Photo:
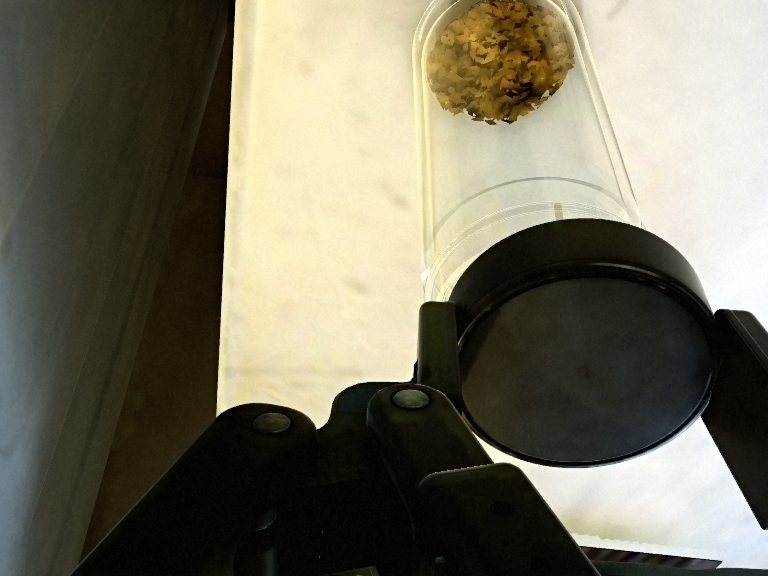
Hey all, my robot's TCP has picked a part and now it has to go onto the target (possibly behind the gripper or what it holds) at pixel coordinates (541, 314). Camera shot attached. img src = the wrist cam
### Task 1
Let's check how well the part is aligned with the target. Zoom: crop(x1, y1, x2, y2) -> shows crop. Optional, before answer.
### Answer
crop(328, 136, 768, 576)
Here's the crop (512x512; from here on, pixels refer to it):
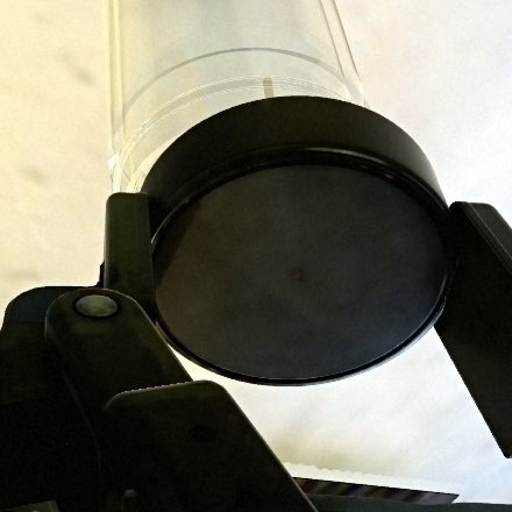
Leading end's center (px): (285, 222)
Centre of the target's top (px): (248, 207)
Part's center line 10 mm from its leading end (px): (292, 261)
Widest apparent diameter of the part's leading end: 307 px
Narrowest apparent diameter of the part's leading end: 233 px
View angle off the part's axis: 39°
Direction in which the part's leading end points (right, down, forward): [0.05, -0.59, 0.81]
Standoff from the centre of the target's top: 4.7 mm
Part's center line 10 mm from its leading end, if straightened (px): (293, 268)
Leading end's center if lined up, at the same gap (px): (251, 228)
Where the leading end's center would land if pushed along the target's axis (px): (281, 201)
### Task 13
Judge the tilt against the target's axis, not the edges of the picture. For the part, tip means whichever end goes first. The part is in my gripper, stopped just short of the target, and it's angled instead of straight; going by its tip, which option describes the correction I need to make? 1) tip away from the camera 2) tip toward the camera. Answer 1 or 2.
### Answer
2
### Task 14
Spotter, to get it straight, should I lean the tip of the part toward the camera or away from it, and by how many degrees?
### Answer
Toward the camera, 9°
